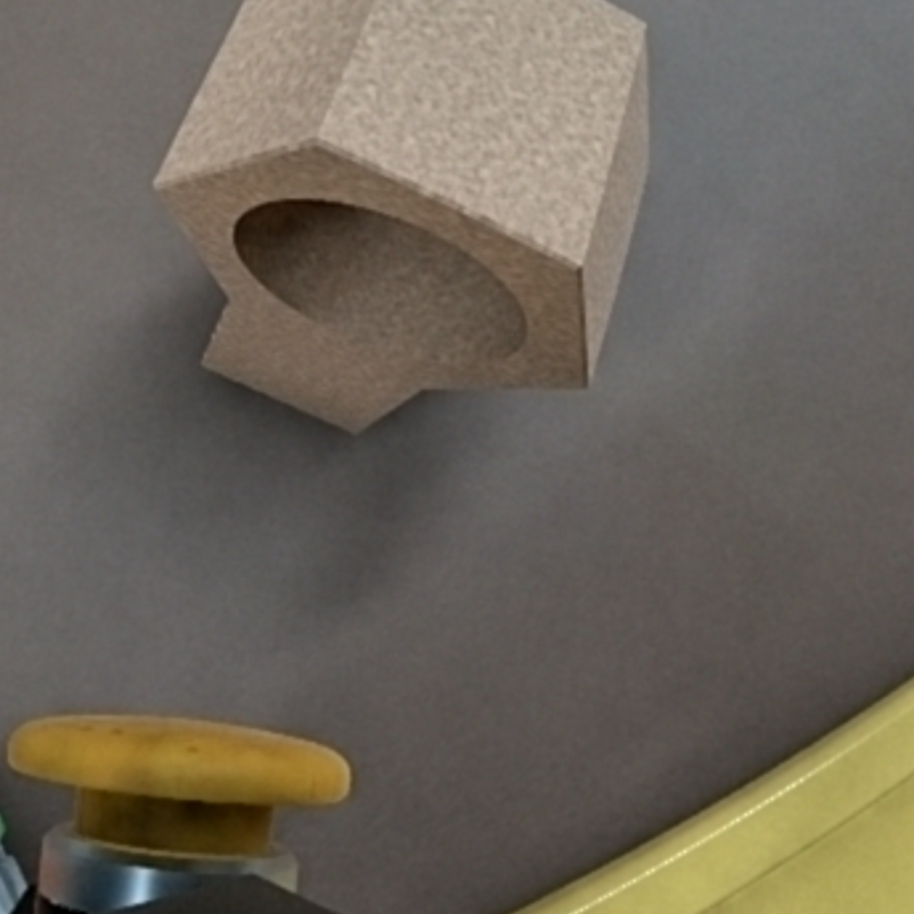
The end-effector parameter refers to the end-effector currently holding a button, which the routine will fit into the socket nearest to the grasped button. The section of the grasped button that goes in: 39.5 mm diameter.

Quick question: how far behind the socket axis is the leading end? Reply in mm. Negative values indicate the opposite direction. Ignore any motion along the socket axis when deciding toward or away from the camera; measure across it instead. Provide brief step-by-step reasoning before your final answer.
Leading end at (183, 718), socket at (377, 289)
Gap along the axis ≈ 64.6 mm
Pushed straight in, it lands at (375, 241)
Its miss has a component of 43.2 px toward the viewer
Scale that way ≈ 3.16 px/mm
Offset = 43.2 / 3.16 = 13.7 mm
Final answer: -13.7
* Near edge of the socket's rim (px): (405, 220)
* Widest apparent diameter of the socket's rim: 312 px
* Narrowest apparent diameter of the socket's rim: 130 px
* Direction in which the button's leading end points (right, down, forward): [0.09, -0.97, 0.22]
